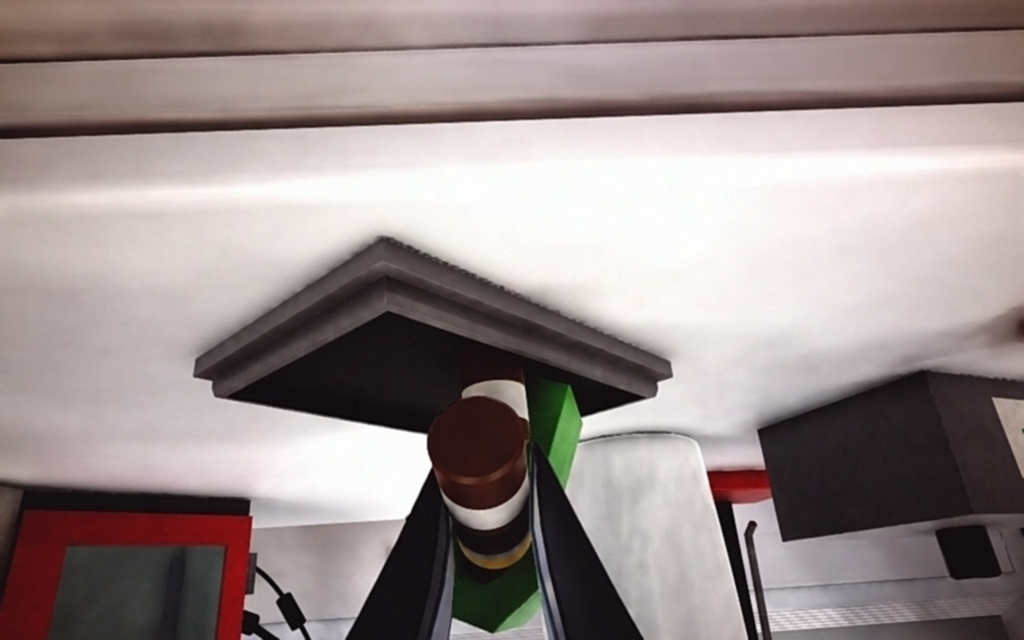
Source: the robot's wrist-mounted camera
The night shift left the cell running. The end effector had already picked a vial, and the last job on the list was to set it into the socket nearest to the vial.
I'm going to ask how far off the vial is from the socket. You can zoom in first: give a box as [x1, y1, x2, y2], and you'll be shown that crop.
[350, 340, 650, 640]
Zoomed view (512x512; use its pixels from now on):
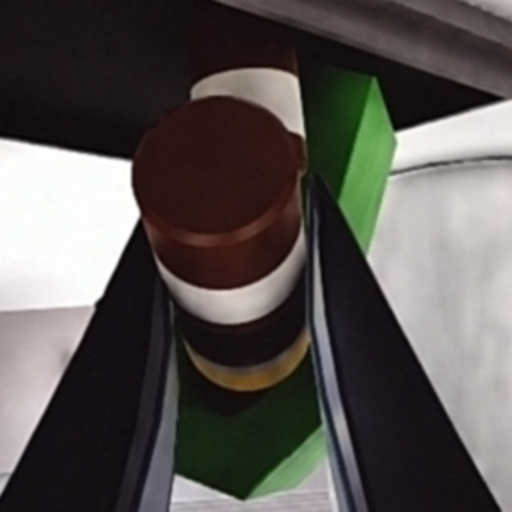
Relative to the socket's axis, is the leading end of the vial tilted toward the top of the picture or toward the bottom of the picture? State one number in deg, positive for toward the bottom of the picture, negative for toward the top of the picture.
15
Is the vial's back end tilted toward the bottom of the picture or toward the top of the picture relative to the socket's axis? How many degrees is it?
up, 15°
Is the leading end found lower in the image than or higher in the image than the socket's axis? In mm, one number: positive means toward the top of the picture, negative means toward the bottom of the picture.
1
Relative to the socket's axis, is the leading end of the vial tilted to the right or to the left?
left
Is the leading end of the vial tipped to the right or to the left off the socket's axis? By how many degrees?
left, 7°
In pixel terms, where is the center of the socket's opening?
(217, 347)
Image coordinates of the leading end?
(247, 326)
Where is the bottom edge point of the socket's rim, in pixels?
(215, 416)
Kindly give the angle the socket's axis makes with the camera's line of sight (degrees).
14°
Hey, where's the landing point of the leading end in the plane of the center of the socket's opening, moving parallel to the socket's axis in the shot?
(280, 341)
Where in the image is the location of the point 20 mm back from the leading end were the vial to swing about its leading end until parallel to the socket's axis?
(209, 309)
